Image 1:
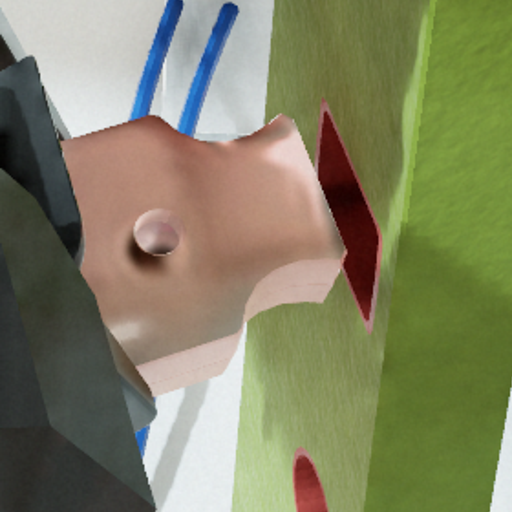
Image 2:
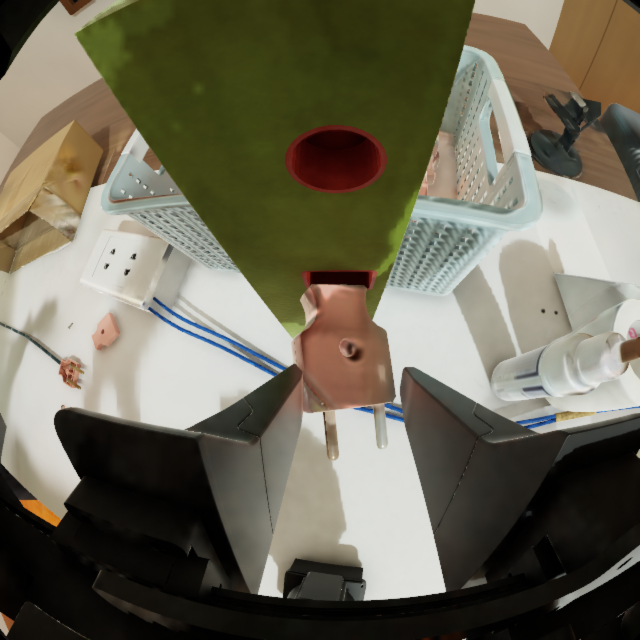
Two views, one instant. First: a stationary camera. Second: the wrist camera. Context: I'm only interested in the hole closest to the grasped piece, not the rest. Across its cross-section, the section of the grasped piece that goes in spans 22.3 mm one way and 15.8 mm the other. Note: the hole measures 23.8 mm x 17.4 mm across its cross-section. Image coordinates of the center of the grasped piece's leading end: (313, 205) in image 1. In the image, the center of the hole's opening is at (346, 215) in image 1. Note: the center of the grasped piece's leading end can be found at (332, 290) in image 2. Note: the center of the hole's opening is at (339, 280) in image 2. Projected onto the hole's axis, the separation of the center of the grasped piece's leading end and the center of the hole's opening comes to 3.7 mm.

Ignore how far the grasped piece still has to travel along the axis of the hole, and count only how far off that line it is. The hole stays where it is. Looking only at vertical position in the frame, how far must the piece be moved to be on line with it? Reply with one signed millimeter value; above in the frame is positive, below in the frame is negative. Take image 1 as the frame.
-2.0 mm
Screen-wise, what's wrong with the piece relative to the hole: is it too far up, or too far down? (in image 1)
It's too far up on the screen.
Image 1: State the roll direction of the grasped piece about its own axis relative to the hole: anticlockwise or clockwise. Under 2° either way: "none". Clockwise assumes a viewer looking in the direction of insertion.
Clockwise
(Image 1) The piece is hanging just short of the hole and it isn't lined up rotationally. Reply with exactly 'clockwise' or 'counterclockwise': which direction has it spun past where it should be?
clockwise
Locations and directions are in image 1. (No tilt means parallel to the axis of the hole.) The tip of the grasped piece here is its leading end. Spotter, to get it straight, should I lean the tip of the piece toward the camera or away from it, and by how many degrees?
Toward the camera, 5°
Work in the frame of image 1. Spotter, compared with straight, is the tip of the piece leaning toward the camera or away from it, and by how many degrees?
Away from the camera, 5°
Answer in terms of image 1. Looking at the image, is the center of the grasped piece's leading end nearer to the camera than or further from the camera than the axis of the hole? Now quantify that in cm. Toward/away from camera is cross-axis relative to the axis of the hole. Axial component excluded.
0.17 cm further
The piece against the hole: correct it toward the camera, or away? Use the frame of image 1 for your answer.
toward the camera
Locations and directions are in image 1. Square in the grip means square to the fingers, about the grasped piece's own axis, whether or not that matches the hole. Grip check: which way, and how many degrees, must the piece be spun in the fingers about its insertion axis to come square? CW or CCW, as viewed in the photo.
CCW 17°
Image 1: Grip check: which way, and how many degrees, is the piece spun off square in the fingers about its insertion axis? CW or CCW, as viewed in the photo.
CW 17°
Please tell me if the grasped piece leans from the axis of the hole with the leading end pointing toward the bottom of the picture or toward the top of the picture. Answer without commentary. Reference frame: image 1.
Up
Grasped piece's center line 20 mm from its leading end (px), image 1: (167, 244)
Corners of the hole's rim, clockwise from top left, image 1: (324, 103), (380, 235), (368, 328), (314, 196)
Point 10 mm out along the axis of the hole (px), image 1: (271, 228)
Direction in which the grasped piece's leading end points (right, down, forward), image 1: [0.88, -0.25, 0.39]
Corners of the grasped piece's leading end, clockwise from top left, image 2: (308, 281), (367, 282), (352, 297), (298, 297)
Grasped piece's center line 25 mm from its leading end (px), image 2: (340, 358)
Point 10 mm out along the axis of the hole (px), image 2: (339, 306)
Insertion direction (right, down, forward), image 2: [0.01, -0.97, 0.25]
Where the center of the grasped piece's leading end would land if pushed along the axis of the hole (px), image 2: (332, 281)
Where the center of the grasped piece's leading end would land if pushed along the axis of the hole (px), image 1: (340, 201)
